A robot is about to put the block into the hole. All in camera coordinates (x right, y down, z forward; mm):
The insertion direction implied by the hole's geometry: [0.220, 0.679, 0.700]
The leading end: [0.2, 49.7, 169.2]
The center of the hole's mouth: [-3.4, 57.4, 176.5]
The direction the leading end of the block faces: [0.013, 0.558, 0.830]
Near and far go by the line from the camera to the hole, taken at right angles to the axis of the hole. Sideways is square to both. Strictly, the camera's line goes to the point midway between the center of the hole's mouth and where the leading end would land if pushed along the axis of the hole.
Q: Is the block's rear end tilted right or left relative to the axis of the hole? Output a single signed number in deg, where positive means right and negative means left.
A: 6.5

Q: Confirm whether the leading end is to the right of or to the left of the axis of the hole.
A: right

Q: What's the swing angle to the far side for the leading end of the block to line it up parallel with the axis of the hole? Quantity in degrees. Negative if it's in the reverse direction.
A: -14.3
